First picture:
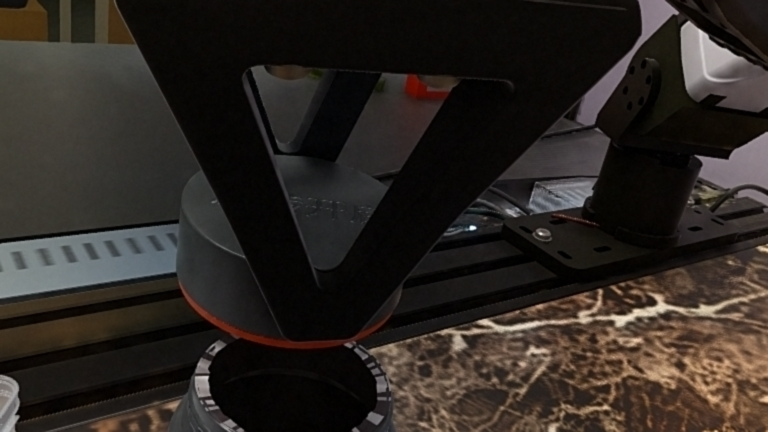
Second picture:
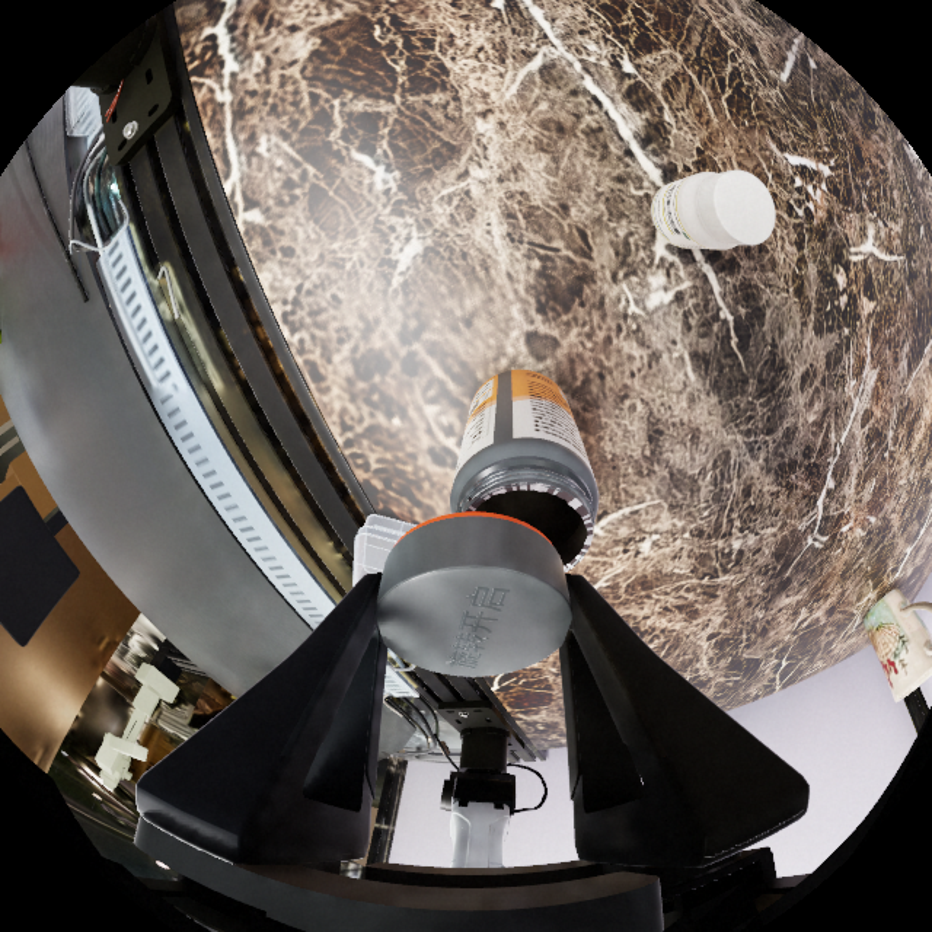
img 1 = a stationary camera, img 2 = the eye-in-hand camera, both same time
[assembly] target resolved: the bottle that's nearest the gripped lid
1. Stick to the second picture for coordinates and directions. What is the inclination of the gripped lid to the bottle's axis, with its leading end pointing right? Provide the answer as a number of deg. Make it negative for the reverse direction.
-5
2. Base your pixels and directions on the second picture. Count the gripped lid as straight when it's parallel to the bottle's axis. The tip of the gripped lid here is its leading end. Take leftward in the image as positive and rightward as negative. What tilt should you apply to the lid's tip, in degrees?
-5°
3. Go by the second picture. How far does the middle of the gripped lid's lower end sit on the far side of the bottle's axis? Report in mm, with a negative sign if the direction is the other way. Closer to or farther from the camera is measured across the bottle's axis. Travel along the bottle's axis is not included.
0.5
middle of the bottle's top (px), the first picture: (295, 378)
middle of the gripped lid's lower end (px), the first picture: (290, 276)
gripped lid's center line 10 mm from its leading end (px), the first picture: (296, 240)
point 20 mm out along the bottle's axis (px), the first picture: (307, 302)
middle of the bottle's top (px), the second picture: (525, 539)
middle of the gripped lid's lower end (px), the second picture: (473, 578)
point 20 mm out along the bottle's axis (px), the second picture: (527, 587)
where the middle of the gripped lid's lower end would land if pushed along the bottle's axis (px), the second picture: (478, 538)
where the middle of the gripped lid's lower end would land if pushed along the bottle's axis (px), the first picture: (281, 338)
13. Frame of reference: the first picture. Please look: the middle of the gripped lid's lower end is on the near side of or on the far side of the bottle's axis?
far side
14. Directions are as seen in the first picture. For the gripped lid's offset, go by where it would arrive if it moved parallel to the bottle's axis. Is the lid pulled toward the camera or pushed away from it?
pushed
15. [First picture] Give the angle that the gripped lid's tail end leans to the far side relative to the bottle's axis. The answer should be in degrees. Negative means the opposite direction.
-5
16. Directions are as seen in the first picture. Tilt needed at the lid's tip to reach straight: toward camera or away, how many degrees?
Toward, 5°
